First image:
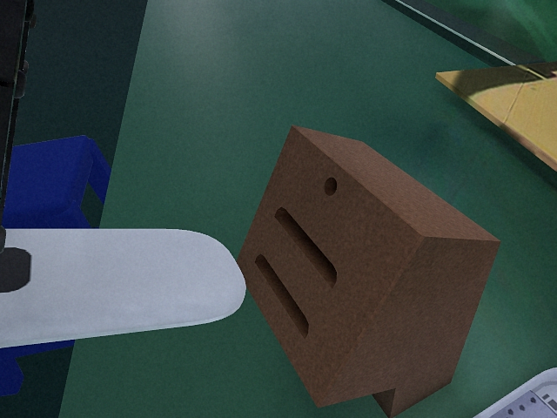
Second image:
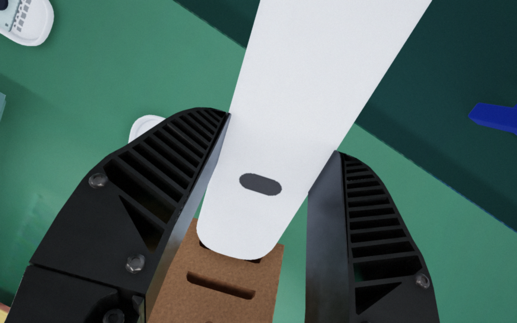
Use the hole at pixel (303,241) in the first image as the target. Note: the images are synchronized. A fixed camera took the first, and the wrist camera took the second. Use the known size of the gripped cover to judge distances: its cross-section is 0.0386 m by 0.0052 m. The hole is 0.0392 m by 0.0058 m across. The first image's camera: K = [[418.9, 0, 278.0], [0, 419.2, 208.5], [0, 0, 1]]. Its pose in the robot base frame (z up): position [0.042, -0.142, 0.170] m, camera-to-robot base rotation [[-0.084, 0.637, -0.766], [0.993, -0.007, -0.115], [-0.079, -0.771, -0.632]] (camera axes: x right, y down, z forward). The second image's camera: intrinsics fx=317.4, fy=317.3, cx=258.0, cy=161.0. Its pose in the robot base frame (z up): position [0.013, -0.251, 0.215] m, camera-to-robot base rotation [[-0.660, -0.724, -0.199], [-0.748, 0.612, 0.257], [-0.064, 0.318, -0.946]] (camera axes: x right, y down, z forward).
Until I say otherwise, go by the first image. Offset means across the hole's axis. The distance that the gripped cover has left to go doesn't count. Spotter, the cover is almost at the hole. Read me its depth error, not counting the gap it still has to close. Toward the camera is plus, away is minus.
-4 mm
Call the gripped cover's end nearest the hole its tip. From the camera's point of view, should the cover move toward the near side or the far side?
Toward the near side.
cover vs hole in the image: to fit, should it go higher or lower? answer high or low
high
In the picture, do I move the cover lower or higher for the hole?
Move it higher in the picture.
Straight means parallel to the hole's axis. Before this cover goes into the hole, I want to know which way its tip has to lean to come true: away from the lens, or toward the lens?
Away from the lens
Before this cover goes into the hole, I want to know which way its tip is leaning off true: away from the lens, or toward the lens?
Toward the lens
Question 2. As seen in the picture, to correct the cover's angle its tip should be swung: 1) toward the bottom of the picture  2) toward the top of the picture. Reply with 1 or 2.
1
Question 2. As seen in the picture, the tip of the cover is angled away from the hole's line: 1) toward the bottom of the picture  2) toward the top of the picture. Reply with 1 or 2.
2
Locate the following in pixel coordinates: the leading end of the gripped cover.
[238, 267]
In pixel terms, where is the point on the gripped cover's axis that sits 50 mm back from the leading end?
[51, 276]
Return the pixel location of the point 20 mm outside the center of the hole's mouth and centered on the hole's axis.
[251, 239]
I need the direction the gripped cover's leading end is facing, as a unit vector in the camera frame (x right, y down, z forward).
[0.87, 0.02, 0.50]
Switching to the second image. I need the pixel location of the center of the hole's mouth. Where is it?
[220, 286]
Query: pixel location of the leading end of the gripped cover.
[227, 253]
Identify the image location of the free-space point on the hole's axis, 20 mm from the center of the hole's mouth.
[225, 272]
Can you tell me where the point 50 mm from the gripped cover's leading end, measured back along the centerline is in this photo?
[255, 193]
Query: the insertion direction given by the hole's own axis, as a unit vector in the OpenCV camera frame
[-0.22, 0.63, 0.74]
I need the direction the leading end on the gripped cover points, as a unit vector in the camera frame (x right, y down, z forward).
[-0.29, 0.68, 0.67]
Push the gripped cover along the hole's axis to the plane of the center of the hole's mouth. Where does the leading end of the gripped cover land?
[221, 269]
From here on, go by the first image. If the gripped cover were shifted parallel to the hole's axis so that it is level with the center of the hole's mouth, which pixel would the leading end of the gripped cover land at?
[296, 266]
